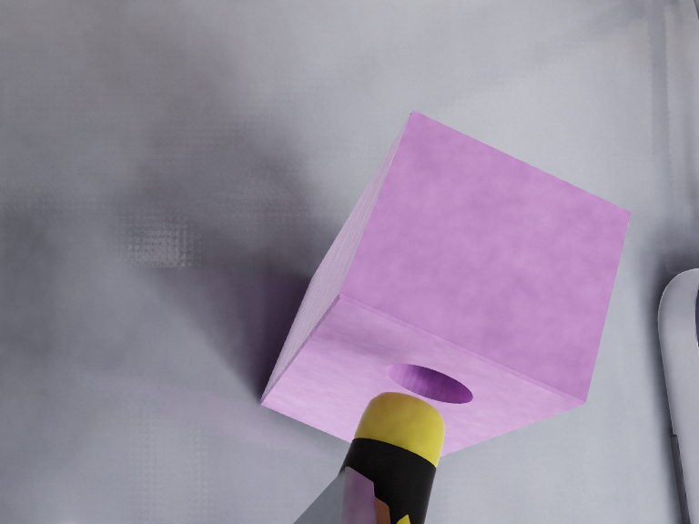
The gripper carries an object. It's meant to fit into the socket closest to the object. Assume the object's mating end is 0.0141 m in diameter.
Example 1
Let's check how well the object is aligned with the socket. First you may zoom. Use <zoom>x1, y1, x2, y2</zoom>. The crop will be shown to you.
<zoom>320, 230, 610, 520</zoom>
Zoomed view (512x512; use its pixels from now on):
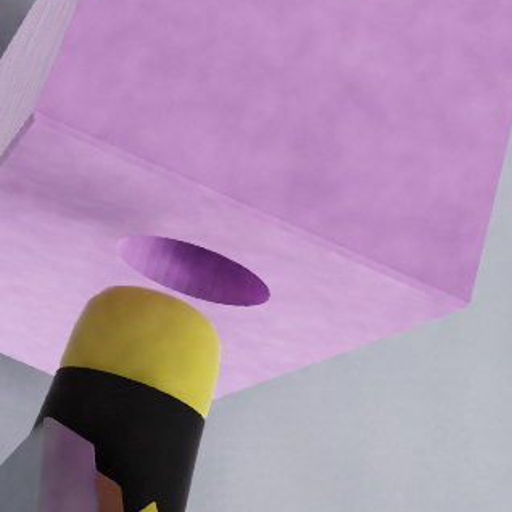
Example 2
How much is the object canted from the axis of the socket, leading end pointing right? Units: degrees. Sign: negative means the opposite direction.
-1
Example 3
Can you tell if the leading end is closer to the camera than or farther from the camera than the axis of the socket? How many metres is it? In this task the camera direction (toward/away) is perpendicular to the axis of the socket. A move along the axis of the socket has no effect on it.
0.007 m closer
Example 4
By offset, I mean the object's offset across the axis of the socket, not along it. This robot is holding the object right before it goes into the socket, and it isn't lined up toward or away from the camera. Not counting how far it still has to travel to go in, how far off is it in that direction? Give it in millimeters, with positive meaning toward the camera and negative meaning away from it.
+7 mm
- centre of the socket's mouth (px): (192, 271)
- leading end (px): (161, 300)
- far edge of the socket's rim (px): (184, 294)
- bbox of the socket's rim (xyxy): [116, 235, 270, 306]
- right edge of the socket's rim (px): (269, 298)
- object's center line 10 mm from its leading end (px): (127, 405)
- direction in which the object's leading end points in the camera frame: [0.33, -0.85, 0.41]
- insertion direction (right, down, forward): [0.34, -0.85, 0.41]
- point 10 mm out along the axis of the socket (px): (160, 369)
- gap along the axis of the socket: 0.006 m
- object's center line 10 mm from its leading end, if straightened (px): (126, 405)
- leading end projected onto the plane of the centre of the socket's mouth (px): (181, 241)
